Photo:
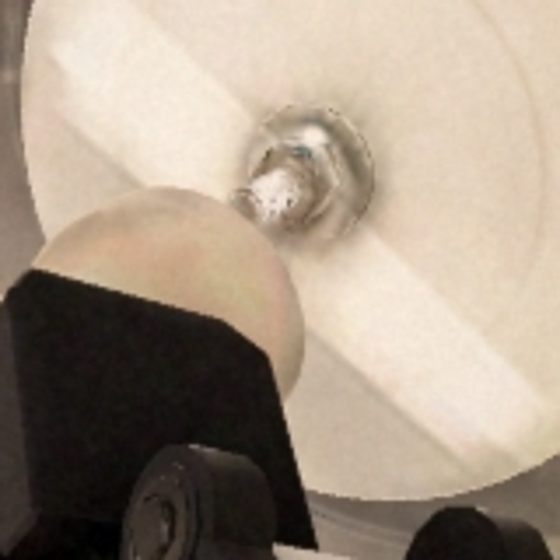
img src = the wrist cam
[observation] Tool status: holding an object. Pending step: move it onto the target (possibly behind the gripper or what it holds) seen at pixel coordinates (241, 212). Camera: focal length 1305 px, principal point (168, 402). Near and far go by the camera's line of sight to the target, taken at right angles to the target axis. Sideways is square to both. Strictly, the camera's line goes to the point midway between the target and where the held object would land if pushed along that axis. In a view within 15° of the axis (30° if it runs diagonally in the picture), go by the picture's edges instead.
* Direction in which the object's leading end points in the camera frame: [0.50, -0.41, 0.76]
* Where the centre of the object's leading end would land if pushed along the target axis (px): (338, 215)

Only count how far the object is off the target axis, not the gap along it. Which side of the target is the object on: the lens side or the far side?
the lens side

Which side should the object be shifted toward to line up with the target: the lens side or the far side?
the far side

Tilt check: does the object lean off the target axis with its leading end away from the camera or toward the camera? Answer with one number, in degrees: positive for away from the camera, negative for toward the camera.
0.8

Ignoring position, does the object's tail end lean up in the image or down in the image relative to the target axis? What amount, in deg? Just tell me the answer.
Down, 1.7 degrees

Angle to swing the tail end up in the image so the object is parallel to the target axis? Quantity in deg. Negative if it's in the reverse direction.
1.7
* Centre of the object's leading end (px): (185, 314)
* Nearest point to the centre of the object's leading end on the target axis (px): (77, 306)
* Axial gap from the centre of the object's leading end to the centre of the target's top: 29.2 mm
